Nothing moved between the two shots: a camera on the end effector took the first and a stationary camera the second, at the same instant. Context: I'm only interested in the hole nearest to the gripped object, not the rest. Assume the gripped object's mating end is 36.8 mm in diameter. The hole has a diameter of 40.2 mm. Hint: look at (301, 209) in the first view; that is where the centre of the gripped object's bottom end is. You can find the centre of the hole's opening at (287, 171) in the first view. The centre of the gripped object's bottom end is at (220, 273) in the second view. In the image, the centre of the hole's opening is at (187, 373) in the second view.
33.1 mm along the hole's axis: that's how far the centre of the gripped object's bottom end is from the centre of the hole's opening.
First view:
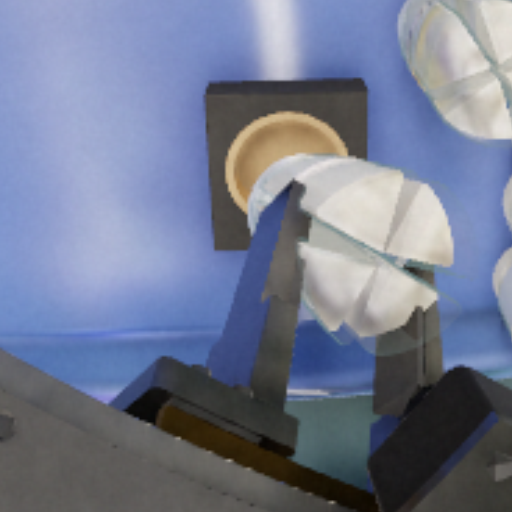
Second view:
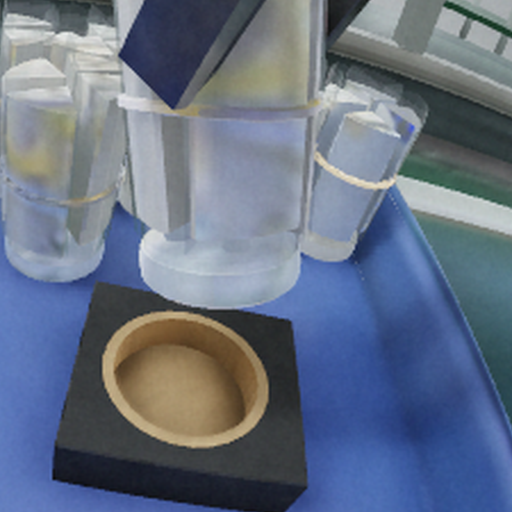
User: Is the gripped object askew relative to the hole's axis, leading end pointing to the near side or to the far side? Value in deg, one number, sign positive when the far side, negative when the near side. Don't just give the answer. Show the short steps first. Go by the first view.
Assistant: Leading end at (301, 209)
50 mm back along its center line: (355, 242)
If it were straight, that would be at (308, 289)
The difference has a component of 38.1 px to the near side
At about 3.31 px/mm, that's 38.1 / 3.31 = 11.5 mm
Its rear end leans asin(11.5 / 50) = 13° that way, so its leading end points to the far side
Answer: 13
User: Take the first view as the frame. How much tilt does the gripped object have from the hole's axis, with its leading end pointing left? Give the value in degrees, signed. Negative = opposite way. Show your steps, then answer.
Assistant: Leading end at (301, 209)
50 mm back along its center line: (355, 242)
If it were straight, that would be at (308, 289)
The difference has a component of 50.0 px right
At about 3.84 px/mm, that's 50.0 / 3.84 = 13.0 mm
Its rear end leans asin(13.0 / 50) = 15° that way, so its leading end points left
Answer: 15
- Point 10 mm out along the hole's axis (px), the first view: (288, 182)
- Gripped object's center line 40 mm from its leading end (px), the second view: (220, 98)
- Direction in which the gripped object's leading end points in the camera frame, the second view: [0.04, 0.87, 0.49]
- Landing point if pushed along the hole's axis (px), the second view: (187, 362)
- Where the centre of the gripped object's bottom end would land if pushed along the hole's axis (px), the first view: (297, 171)
